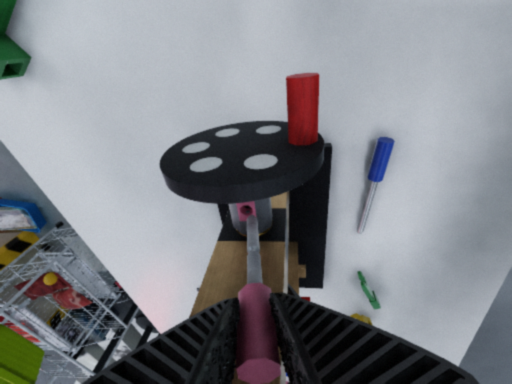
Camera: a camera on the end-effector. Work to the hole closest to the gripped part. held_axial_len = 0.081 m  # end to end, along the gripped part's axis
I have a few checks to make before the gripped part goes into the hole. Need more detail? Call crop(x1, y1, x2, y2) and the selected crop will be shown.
crop(210, 180, 310, 280)
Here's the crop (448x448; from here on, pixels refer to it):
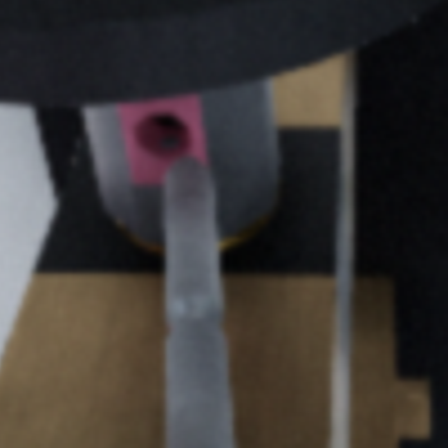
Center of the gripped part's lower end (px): (187, 165)
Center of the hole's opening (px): (163, 137)
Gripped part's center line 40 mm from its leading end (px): (197, 382)
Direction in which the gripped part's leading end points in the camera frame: [-0.04, -0.43, 0.90]
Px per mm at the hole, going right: 7.4
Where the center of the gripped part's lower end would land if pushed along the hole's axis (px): (192, 142)
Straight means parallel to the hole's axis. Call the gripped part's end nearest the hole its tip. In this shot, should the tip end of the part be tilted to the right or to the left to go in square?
It should be tilted to the right.
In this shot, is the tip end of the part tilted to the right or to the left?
It's tilted to the left.
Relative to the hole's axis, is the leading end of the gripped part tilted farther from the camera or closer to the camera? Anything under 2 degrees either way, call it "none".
Farther
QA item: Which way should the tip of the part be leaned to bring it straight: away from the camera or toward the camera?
The tip should be leaned 10° toward the camera.
